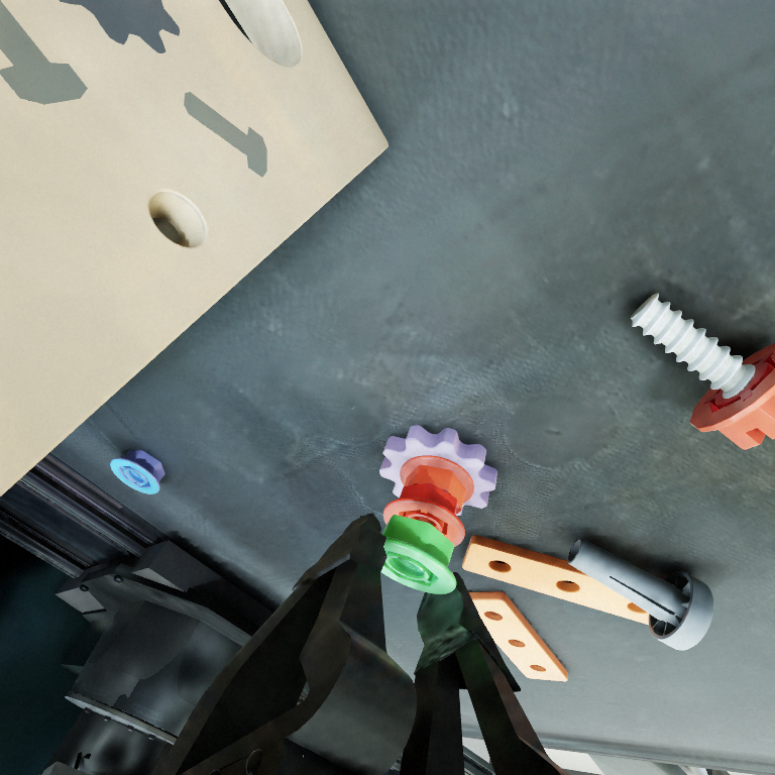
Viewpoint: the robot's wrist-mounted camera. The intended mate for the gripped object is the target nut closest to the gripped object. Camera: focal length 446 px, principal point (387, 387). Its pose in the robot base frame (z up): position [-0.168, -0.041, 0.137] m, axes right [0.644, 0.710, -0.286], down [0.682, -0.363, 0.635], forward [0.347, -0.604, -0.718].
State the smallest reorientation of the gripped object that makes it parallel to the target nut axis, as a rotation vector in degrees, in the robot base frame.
[-9, -1, 0]

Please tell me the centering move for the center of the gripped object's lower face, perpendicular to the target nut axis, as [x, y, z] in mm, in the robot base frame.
[15.1, -15.7, 0.0]
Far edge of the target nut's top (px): (417, 547)
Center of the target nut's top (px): (422, 527)

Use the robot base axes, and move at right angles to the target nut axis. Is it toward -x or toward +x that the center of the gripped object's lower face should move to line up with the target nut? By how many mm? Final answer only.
+x, 15.1 mm

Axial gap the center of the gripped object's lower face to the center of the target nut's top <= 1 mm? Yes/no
No
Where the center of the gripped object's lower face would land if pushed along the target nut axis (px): (429, 497)
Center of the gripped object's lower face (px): (418, 535)

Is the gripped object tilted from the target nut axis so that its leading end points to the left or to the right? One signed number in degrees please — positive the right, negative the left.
6
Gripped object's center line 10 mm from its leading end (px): (408, 561)
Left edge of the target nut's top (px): (382, 514)
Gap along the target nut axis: 16.8 mm
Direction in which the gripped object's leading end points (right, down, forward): [0.39, -0.69, 0.61]
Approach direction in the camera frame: [0.29, -0.63, 0.72]

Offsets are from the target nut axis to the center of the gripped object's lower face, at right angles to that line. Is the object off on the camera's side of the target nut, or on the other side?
the camera's side

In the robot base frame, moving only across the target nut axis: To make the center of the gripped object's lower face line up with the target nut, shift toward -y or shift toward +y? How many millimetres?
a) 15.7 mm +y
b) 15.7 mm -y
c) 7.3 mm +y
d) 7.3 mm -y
b

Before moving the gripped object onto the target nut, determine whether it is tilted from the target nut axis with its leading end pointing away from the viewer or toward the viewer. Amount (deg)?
Toward, 7°

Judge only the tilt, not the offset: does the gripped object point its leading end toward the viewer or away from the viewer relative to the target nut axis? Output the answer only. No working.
Toward
